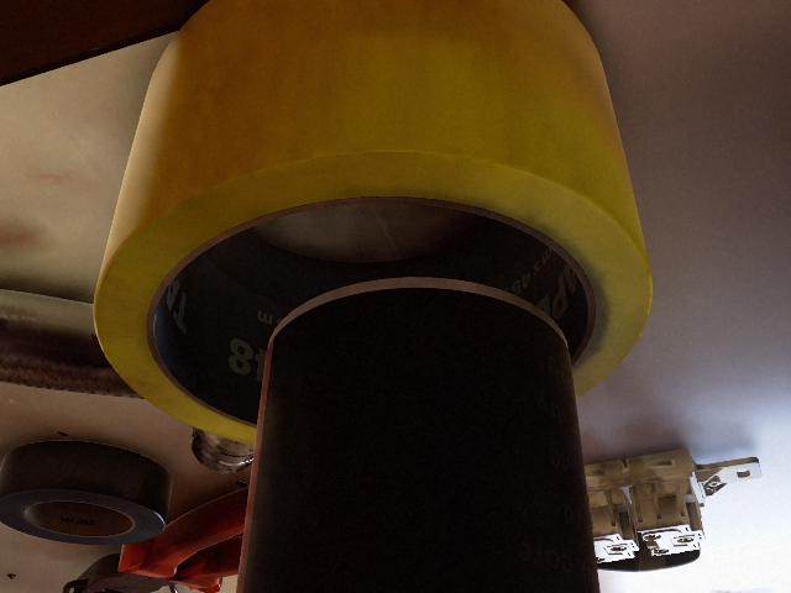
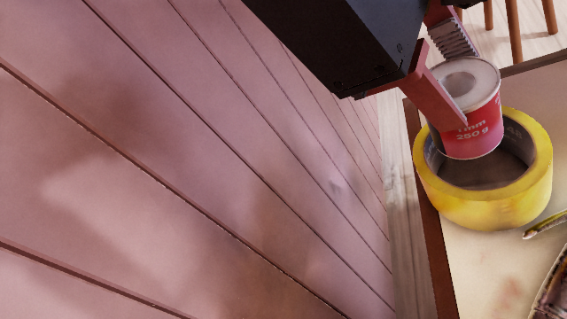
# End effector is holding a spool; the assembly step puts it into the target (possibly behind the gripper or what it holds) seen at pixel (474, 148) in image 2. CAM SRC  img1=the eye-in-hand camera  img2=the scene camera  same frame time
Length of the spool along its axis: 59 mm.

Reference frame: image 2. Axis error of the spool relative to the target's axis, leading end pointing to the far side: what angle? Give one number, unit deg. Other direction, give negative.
1

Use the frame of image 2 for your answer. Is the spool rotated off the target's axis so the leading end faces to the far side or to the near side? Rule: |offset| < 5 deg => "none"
none

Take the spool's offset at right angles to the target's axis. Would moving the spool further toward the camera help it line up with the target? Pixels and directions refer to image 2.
Yes

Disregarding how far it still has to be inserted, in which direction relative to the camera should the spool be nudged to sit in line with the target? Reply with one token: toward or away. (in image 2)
toward

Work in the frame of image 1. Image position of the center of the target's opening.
(366, 346)

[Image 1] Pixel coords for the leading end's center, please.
(417, 365)

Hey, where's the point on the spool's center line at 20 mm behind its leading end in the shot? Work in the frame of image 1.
(417, 475)

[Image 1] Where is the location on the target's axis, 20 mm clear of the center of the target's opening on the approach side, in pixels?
(364, 447)

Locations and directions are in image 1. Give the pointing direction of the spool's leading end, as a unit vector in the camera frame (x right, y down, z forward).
[0.02, -0.82, 0.57]

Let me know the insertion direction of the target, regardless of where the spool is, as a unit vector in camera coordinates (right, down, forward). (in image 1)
[0.00, -0.82, 0.57]

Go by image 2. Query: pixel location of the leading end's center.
(466, 134)

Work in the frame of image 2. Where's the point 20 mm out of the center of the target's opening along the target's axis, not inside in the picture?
(471, 132)

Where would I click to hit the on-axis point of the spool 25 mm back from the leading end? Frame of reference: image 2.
(462, 114)

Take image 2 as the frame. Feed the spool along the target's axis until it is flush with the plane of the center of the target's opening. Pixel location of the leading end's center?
(468, 139)

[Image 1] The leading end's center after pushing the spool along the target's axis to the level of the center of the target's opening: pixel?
(416, 328)
